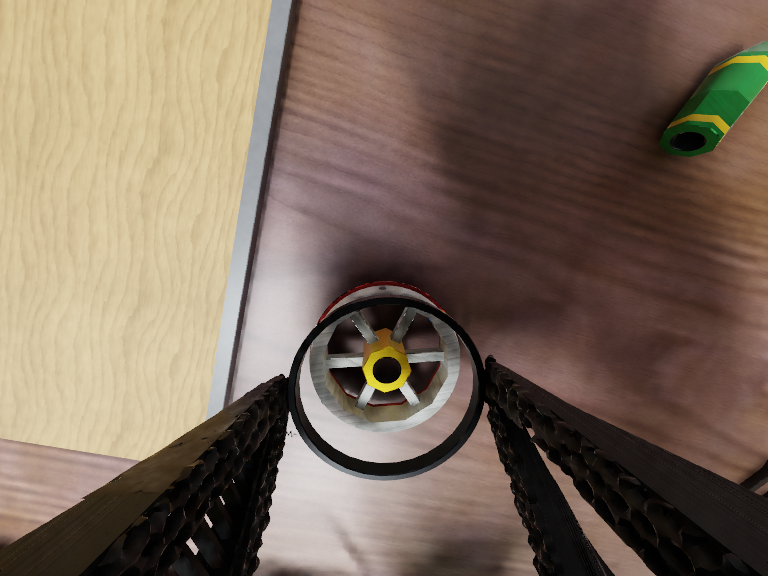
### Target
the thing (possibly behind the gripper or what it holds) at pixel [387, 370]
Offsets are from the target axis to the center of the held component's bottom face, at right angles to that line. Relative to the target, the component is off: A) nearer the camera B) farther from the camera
B

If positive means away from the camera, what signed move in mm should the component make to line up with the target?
-3 mm

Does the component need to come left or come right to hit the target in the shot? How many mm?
Right, 1 mm
